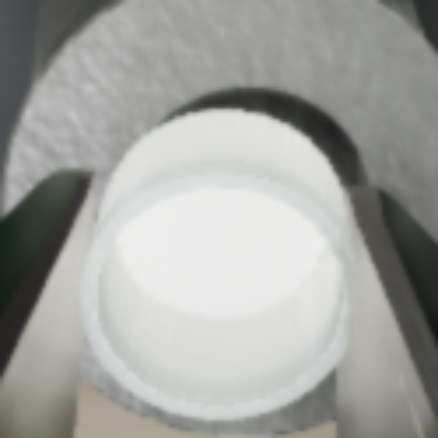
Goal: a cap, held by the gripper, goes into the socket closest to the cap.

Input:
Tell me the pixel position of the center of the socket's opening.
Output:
x=245, y=207

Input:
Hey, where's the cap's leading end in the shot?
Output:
x=223, y=215

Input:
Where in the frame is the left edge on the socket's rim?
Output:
x=120, y=221

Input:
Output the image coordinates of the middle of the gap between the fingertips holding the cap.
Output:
x=218, y=277

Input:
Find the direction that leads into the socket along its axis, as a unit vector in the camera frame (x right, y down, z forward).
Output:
[-0.01, -0.13, 0.99]

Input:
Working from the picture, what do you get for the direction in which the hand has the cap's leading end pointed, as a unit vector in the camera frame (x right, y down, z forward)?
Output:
[0.03, -0.27, 0.96]

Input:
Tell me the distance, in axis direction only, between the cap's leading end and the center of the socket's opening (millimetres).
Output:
3.5 mm

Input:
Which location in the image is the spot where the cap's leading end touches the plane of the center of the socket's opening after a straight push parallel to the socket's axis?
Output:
x=222, y=207

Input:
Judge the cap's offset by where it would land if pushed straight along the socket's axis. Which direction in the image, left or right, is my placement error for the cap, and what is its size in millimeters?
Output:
Left, 3.0 mm

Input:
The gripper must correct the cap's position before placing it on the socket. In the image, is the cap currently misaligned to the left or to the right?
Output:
To the left

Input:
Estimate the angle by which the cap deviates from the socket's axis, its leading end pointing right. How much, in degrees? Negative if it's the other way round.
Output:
+3

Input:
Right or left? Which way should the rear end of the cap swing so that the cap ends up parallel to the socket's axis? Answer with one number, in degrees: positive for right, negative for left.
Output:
+3

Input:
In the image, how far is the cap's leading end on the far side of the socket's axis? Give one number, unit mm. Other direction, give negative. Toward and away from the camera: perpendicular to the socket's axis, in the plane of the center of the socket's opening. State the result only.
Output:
-0.3

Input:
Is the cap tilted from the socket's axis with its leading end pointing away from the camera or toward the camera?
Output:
Toward

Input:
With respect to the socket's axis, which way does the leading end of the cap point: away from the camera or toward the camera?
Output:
Toward
